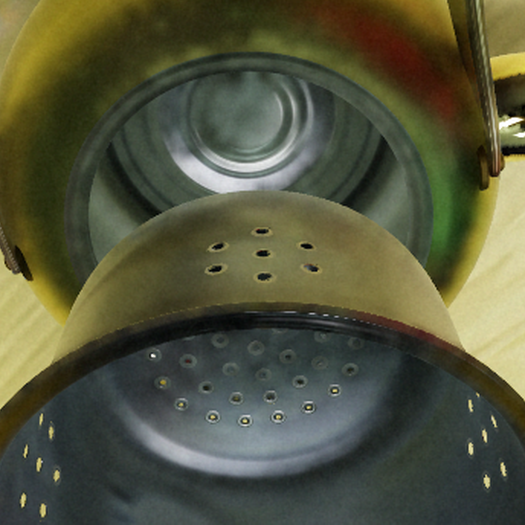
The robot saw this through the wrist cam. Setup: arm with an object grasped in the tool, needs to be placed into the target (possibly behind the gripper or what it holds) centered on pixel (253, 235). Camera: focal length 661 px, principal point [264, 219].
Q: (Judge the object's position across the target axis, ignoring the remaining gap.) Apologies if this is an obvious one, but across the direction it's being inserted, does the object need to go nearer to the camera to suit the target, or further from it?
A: nearer
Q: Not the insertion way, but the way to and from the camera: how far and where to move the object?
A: 6.1 mm closer to the camera
